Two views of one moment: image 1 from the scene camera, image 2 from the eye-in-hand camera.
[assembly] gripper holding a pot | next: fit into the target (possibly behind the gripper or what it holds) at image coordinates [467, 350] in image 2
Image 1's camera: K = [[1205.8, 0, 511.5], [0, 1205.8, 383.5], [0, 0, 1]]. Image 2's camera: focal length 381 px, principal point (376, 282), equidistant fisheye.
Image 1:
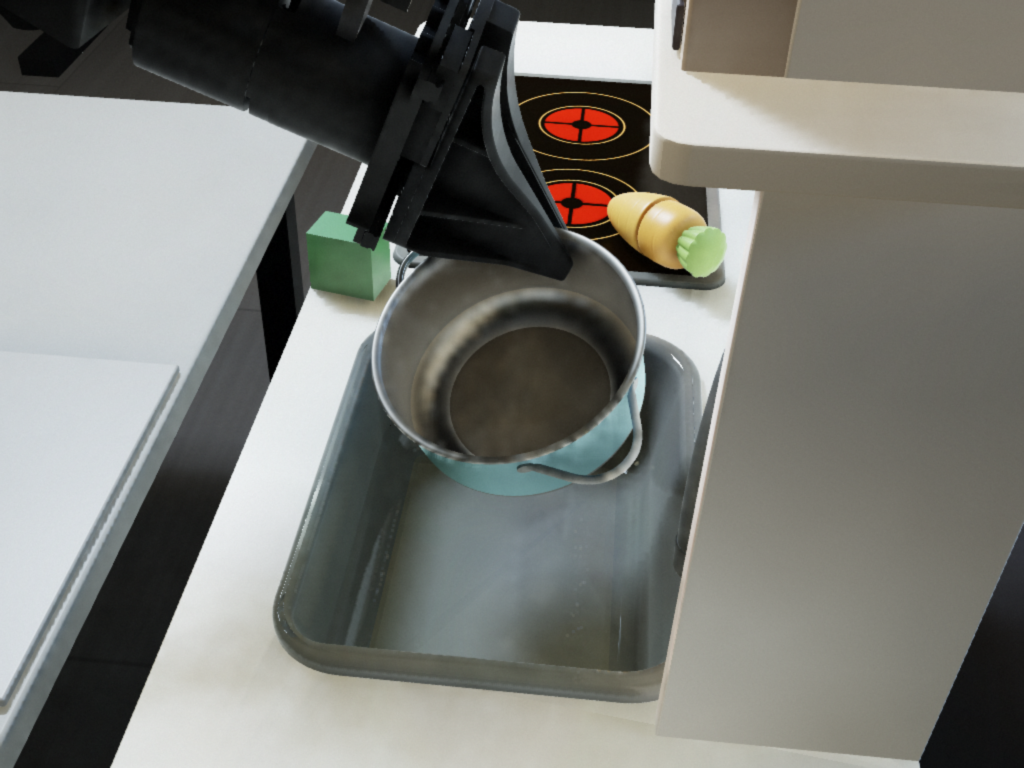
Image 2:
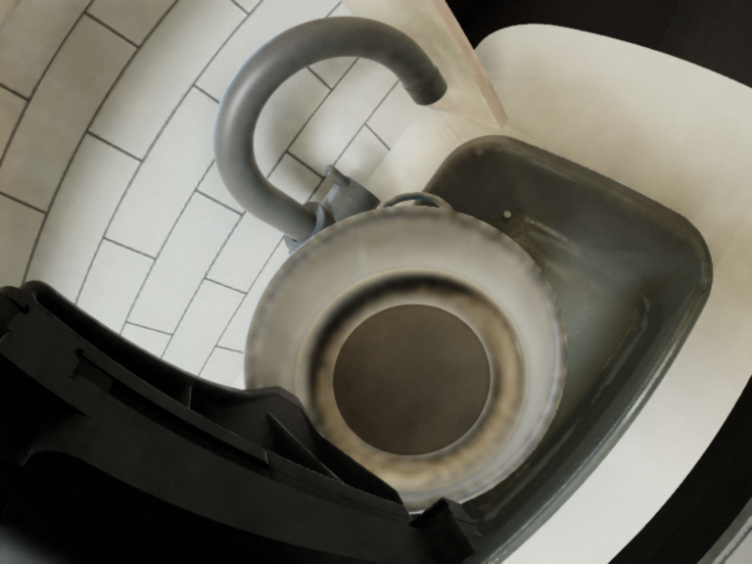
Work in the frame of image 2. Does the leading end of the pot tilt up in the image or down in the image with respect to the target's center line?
Down

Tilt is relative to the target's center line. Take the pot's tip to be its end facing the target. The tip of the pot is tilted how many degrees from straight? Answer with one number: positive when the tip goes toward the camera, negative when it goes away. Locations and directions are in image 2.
-20°

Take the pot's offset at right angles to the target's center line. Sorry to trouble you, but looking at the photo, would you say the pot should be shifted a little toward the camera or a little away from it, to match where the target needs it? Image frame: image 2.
toward

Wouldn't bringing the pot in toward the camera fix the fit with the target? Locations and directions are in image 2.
Yes

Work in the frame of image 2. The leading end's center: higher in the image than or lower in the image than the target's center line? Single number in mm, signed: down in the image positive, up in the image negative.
20.1
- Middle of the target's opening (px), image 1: (510, 467)
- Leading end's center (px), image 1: (529, 396)
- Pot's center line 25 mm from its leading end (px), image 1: (518, 369)
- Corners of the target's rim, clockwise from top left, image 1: (377, 316), (686, 340), (696, 679), (271, 639)
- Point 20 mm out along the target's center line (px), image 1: (511, 434)
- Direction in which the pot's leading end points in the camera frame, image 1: [0.21, 0.50, 0.84]
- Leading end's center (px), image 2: (410, 376)
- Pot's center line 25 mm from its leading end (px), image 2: (405, 361)
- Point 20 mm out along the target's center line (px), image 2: (452, 344)
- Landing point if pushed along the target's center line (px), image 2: (431, 380)
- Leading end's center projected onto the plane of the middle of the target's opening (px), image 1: (527, 434)

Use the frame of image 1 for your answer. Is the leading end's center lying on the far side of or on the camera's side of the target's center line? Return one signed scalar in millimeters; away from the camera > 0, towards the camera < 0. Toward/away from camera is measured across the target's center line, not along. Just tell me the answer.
24.0

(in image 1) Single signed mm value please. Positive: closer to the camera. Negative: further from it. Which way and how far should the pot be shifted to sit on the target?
24.0
